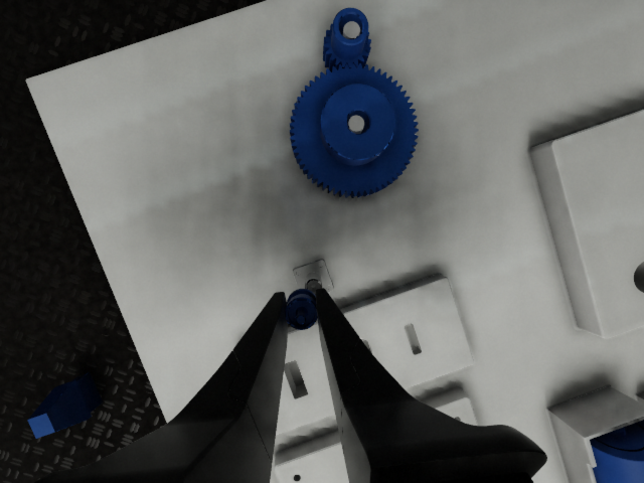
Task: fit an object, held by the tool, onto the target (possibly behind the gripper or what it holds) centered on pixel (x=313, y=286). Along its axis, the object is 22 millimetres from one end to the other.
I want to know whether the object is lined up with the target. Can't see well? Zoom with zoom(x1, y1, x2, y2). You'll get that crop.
zoom(250, 250, 360, 360)
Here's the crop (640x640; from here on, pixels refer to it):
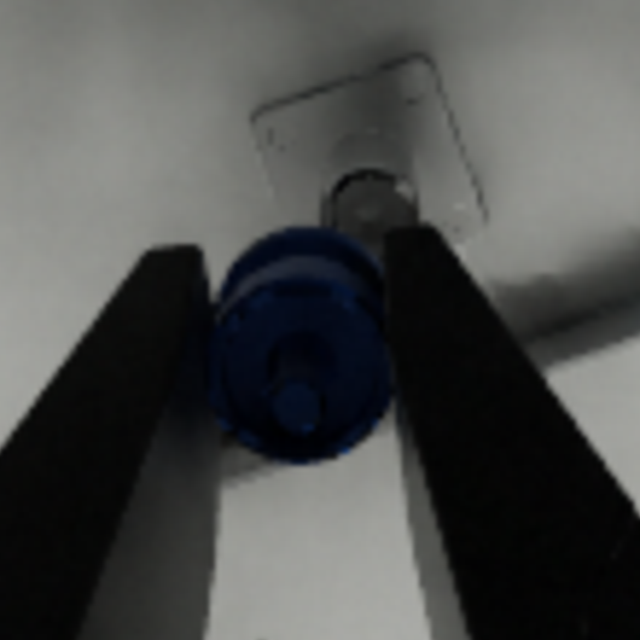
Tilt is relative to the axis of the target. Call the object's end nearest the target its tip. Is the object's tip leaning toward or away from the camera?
It's leaning away from the camera.
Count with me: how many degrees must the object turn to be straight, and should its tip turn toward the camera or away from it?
2 degrees, toward the camera.
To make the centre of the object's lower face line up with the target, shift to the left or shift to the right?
right
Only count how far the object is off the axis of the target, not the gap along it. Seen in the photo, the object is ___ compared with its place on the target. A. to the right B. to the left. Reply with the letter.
B
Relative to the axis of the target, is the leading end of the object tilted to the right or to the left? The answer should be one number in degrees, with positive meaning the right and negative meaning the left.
0
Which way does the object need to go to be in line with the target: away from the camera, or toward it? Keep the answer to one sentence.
It needs to go toward the camera.
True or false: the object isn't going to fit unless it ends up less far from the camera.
True
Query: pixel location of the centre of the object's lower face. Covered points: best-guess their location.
(307,314)
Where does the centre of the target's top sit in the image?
(369,215)
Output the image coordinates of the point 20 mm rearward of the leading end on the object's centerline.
(298,395)
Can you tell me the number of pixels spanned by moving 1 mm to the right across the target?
12.3
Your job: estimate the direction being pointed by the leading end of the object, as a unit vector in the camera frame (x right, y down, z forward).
[-0.05, -0.03, 1.00]
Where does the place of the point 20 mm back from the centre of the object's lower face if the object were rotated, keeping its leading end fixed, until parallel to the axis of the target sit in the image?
(296,405)
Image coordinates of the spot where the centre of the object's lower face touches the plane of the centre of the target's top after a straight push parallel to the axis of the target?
(307,311)
